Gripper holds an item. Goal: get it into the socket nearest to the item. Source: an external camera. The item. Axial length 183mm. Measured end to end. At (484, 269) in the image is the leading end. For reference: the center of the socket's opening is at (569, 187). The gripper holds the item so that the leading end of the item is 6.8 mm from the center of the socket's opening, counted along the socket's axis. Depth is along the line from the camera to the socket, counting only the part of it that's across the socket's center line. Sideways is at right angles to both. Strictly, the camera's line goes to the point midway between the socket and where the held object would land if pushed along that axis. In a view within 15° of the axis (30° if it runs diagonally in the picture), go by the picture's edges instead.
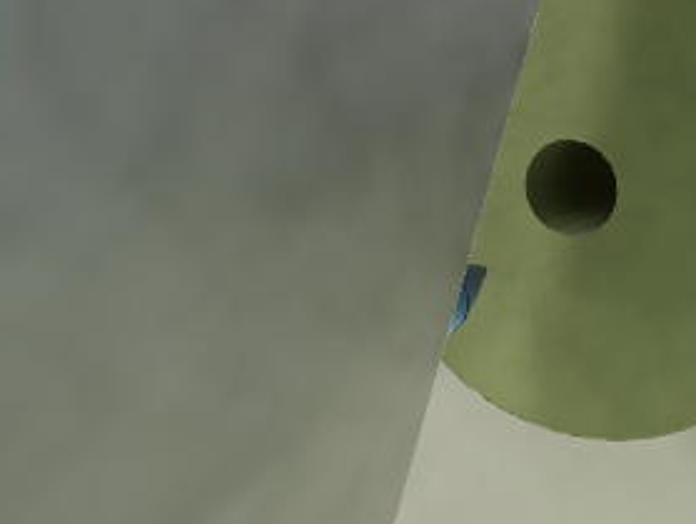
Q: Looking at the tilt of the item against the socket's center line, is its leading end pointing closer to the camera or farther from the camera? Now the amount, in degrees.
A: Farther, 1.3 deg

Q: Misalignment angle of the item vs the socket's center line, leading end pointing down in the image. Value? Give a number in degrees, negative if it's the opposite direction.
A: -4.5

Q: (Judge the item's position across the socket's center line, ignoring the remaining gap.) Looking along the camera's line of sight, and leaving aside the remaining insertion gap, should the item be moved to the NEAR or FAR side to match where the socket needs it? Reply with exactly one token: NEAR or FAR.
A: NEAR

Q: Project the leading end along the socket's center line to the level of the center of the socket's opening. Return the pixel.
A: (518, 256)
